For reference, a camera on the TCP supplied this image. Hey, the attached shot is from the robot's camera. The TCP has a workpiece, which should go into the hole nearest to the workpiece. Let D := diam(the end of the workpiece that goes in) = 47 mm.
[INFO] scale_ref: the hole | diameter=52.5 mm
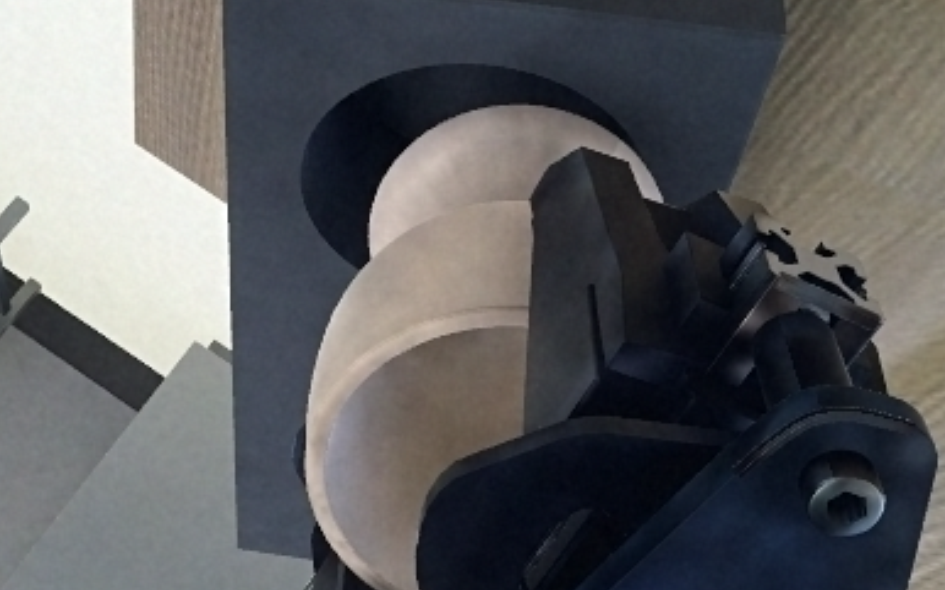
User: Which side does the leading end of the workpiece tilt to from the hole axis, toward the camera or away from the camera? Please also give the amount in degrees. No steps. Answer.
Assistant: away, 19°
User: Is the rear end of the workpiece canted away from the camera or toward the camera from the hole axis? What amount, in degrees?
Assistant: toward, 19°
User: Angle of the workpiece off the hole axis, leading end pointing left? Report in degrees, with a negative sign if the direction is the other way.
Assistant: 1
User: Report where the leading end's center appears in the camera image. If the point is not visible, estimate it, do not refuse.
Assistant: x=516, y=235
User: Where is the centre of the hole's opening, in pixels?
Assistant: x=471, y=196
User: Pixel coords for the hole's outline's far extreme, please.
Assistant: x=463, y=305
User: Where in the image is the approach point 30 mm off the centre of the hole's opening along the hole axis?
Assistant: x=454, y=354
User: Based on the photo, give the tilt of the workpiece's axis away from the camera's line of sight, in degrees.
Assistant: 29°
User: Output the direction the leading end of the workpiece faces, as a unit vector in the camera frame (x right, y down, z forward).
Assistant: [0.12, -0.52, 0.84]
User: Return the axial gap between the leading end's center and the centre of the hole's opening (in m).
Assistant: 0.0079 m
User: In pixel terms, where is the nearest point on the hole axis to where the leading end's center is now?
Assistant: x=467, y=235
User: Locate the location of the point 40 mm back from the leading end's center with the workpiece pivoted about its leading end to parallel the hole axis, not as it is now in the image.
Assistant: x=497, y=466
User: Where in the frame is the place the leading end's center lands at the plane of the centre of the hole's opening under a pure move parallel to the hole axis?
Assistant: x=519, y=196
